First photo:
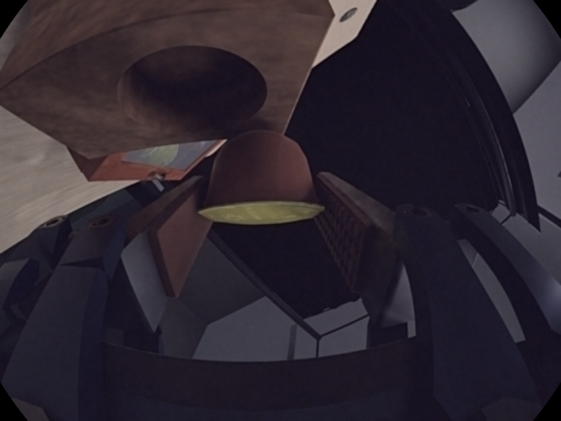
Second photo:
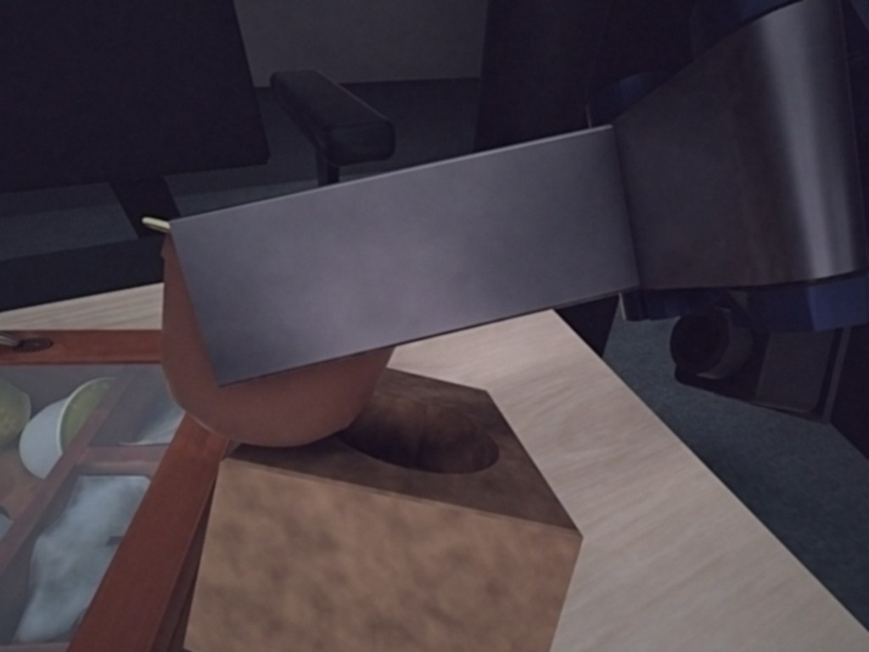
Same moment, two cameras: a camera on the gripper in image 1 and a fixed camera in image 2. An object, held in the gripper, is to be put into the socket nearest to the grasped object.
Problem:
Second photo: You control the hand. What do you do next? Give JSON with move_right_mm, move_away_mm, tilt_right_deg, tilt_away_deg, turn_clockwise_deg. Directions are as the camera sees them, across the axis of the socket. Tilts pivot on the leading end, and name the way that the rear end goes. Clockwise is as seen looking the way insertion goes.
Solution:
{"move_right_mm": 34.3, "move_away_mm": 21.5, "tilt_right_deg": -3, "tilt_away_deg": -3, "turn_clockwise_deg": 0}
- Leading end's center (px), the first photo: (260, 140)
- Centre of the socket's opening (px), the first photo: (191, 100)
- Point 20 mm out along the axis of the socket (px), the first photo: (188, 157)
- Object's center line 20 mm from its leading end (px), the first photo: (260, 182)
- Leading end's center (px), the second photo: (260, 427)
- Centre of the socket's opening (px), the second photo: (412, 427)
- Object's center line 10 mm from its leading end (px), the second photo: (274, 381)
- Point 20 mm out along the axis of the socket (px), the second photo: (429, 357)
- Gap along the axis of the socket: 2 mm
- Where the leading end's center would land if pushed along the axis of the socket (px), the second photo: (258, 437)
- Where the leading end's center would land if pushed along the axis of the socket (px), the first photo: (259, 136)

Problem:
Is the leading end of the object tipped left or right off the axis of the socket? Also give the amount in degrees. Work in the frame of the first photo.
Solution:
4° right

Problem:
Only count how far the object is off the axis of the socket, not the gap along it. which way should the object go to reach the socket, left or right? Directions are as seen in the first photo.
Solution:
left
